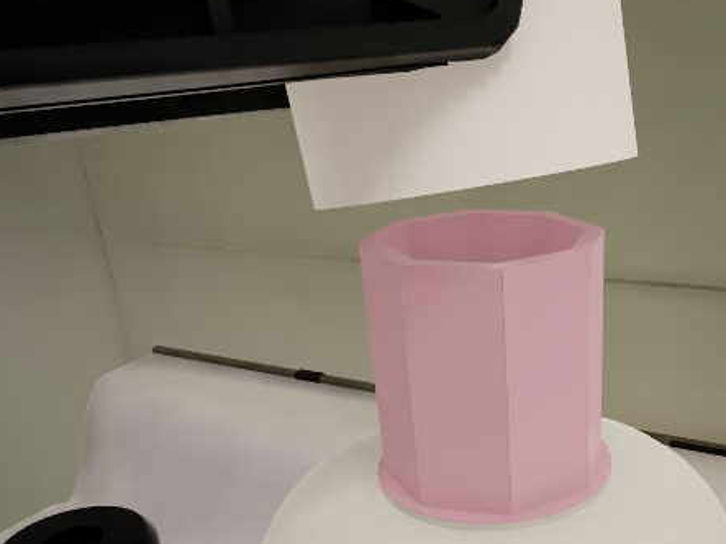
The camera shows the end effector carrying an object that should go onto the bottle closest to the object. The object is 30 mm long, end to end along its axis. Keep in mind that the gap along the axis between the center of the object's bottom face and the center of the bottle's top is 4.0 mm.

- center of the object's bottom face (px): (476, 181)
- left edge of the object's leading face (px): (317, 208)
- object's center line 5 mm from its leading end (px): (464, 108)
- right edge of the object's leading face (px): (635, 155)
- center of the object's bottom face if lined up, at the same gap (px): (479, 180)
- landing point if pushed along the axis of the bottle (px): (479, 235)
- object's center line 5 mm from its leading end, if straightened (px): (472, 108)
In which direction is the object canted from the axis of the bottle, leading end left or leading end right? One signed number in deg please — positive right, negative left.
7
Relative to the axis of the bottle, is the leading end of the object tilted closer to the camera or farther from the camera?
closer
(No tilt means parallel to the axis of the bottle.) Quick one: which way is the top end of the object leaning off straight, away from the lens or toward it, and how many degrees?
Away from the lens, 9°
